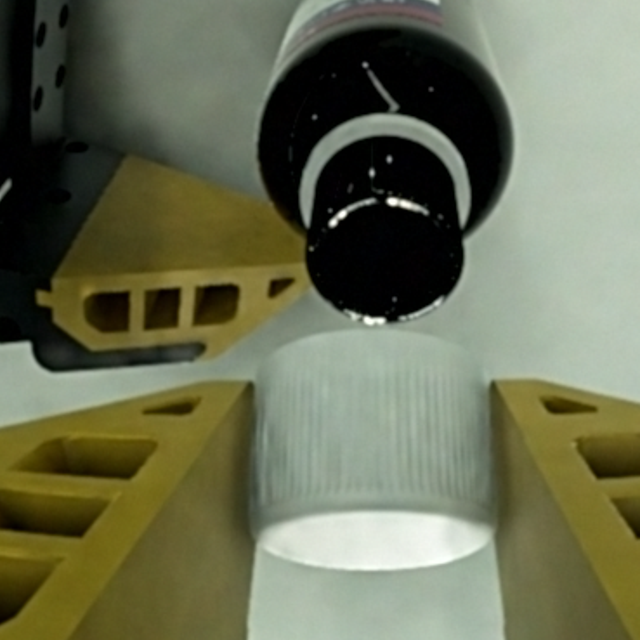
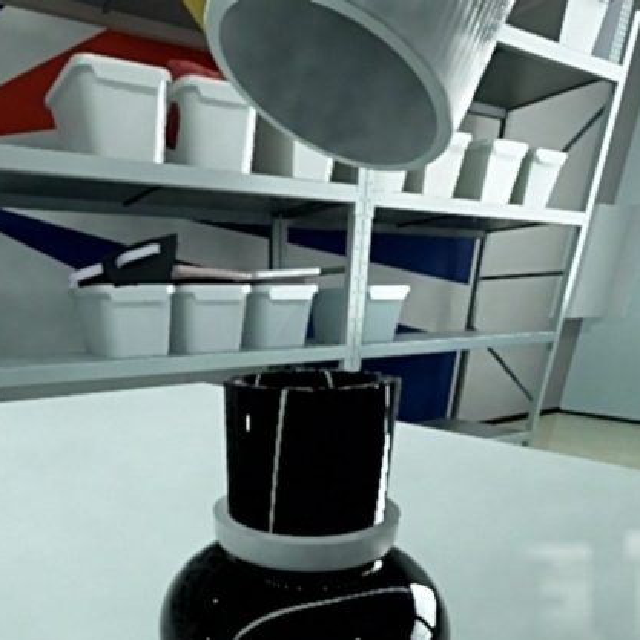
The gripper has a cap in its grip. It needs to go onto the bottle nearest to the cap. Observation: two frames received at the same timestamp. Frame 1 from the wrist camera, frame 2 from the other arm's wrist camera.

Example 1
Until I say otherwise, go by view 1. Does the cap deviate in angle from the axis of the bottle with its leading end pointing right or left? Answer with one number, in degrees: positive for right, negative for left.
-1
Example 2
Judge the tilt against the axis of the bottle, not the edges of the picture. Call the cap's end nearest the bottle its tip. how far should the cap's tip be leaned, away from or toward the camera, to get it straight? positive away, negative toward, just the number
+24°
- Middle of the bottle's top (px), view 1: [384, 259]
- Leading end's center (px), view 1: [371, 383]
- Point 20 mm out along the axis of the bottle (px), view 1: [384, 344]
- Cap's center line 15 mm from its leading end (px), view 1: [373, 504]
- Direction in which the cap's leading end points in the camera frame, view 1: [-0.05, -0.78, 0.62]
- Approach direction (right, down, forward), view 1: [-0.05, -0.46, 0.89]
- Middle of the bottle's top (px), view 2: [310, 378]
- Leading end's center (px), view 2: [327, 94]
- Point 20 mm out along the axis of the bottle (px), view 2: [318, 190]
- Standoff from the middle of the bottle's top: 2.76 cm
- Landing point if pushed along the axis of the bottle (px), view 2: [314, 380]
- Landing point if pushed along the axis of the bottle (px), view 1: [373, 259]
